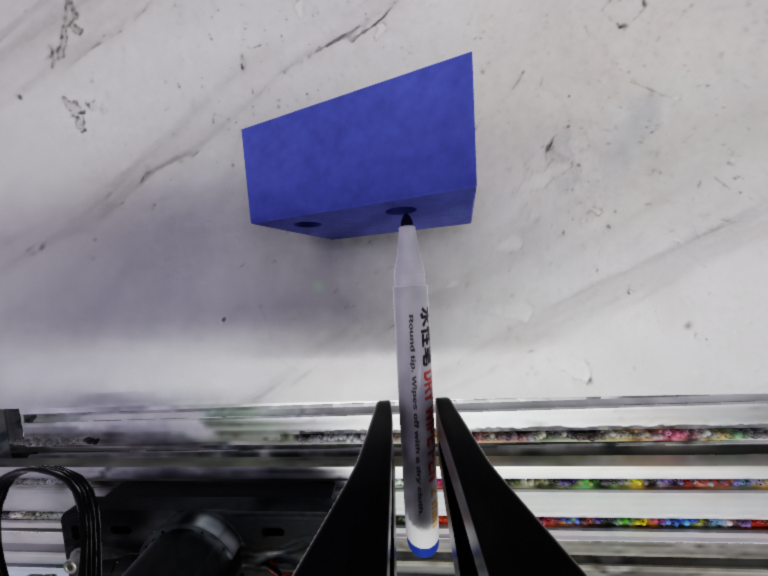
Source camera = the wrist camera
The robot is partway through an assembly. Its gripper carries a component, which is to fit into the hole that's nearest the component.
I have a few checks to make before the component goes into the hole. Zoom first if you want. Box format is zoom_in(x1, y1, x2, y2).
zoom_in(320, 140, 500, 320)
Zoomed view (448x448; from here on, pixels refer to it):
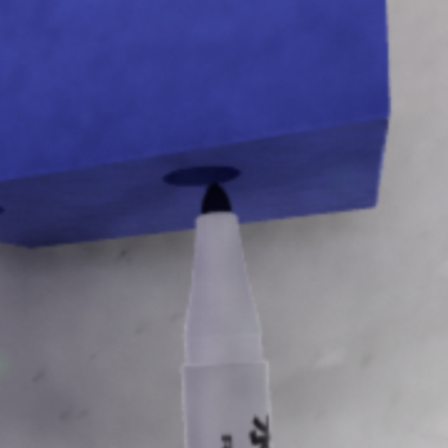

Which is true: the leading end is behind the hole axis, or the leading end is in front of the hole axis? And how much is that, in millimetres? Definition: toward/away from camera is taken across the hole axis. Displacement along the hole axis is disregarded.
9.0 mm in front

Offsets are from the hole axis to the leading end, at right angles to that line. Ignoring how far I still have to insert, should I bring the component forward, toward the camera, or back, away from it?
I should bring it back.

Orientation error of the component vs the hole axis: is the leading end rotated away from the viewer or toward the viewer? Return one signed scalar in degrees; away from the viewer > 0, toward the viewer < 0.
+2

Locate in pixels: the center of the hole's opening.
(201, 176)

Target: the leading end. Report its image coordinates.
(214, 182)

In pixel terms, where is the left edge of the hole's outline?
(162, 180)

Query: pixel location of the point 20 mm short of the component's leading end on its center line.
(221, 316)

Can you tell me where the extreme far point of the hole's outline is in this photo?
(202, 185)

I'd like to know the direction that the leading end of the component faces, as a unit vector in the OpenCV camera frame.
[-0.06, -1.00, -0.04]

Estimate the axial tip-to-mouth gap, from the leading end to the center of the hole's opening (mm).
3.2

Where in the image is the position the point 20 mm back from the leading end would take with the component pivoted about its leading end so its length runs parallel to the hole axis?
(222, 316)

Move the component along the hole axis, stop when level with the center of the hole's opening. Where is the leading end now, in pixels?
(213, 160)
